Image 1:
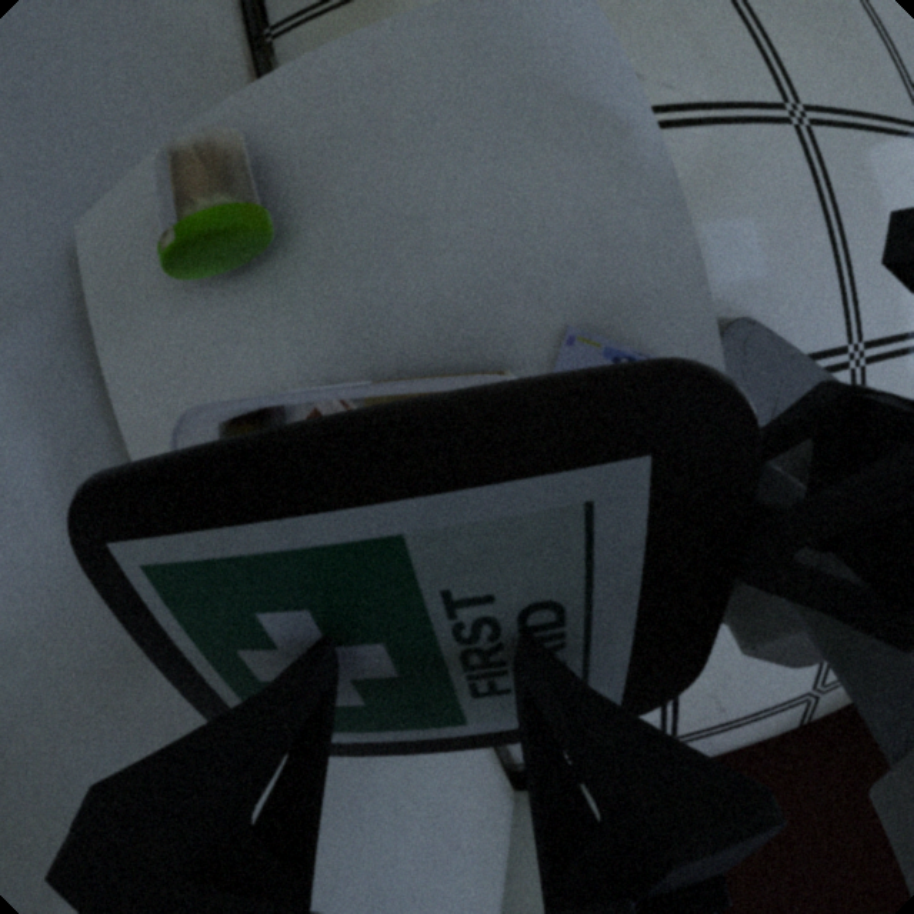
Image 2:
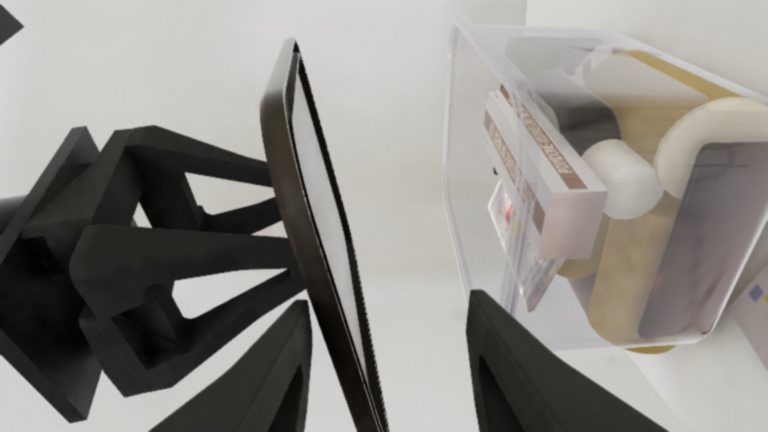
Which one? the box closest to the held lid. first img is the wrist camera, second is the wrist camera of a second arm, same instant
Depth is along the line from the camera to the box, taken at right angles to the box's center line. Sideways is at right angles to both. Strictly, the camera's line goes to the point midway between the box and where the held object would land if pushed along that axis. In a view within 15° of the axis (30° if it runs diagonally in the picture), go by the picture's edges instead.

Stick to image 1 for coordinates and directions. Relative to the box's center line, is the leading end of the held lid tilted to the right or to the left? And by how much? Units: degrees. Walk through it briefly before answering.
Leading end at (408,638)
10 mm back along its center line: (406,667)
If it were straight, that would be at (399,663)
The difference has a component of 9.0 px to the right
At about 3.86 px/mm, that's 9.0 / 3.86 = 2.3 mm
Its rear end leans asin(2.3 / 10) = 13° that way, so its leading end points to the left
Answer: Left, 13°
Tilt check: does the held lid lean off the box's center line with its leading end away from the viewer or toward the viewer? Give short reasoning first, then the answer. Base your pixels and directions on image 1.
Leading end at (408,638)
10 mm back along its center line: (406,667)
If it were straight, that would be at (399,663)
The difference has a component of 1.2 px away from the viewer
At about 2.61 px/mm, that's 1.2 / 2.61 = 0.5 mm
Its rear end leans asin(0.5 / 10) = 3° that way, so its leading end points toward the viewer
Answer: Toward
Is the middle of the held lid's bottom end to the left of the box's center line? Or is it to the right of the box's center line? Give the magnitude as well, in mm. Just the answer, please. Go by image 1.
Right, 35.1 mm
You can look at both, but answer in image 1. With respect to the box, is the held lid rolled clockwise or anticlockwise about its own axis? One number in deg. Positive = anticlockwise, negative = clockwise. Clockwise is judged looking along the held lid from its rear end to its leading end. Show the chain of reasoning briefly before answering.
Across its leading end, its midline runs from (153,646) to (727,571)
Matched to the box, that would run from (142,631) to (722,589)
So it's rolled about 5° anticlockwise
Answer: 5
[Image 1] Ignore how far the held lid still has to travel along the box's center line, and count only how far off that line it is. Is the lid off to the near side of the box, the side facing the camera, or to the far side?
near
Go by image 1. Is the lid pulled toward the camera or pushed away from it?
pulled
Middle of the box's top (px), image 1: (342,539)
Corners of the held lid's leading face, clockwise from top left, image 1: (48,485), (763,345), (688,689), (241,740)
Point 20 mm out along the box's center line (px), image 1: (324,563)
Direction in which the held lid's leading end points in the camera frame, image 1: [-0.04, -0.45, 0.89]
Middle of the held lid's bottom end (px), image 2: (335,209)
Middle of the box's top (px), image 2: (464,167)
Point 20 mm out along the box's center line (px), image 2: (426,168)
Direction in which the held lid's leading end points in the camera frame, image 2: [0.97, -0.25, 0.04]
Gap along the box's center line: 62.7 mm
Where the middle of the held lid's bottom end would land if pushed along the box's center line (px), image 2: (481,206)
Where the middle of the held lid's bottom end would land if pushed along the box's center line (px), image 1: (446,533)
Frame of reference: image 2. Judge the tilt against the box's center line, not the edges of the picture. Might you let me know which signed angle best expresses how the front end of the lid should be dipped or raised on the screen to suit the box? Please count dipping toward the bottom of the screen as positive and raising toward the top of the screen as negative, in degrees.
+13°
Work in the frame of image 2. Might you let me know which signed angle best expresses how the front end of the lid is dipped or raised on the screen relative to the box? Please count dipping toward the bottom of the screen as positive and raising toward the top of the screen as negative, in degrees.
-13°
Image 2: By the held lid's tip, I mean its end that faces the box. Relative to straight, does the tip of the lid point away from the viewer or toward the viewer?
away
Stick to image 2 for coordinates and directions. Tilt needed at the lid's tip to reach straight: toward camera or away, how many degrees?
Toward, 4°
